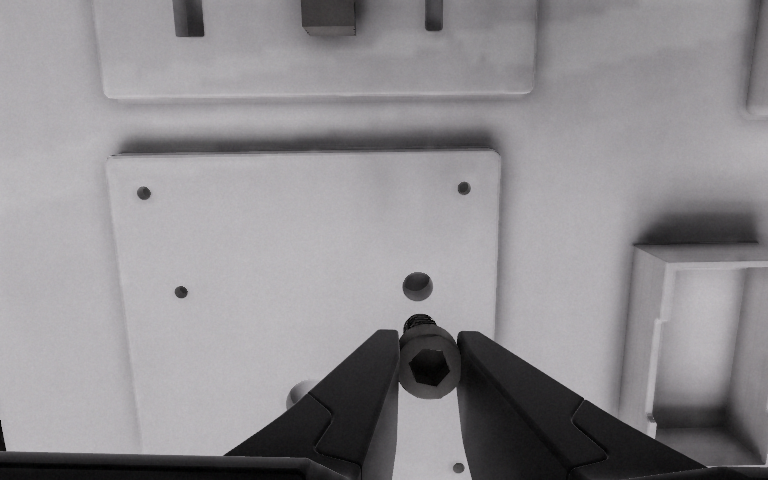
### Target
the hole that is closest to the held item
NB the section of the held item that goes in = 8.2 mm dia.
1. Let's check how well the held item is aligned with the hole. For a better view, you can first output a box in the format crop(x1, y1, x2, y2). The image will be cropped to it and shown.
crop(330, 220, 550, 440)
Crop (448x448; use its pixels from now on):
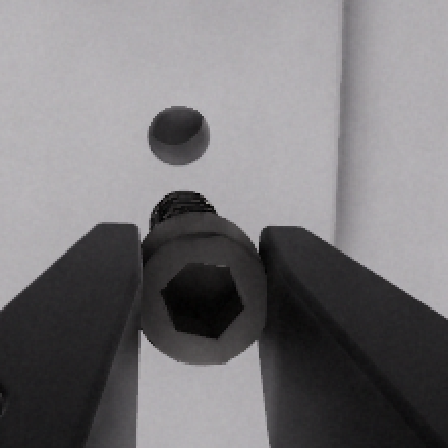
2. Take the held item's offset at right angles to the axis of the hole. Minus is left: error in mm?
-2.1 mm
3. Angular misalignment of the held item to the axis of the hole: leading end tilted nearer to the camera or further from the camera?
Further
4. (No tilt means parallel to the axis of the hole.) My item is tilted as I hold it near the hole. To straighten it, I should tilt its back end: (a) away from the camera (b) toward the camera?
a
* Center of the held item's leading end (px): [183, 224]
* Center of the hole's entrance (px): [179, 135]
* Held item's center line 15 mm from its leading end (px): [192, 259]
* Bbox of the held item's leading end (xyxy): [148, 189, 218, 258]
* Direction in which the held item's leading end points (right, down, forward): [0.00, -0.08, 1.00]
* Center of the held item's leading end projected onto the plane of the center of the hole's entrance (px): [165, 141]
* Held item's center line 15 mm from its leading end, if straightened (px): [195, 280]
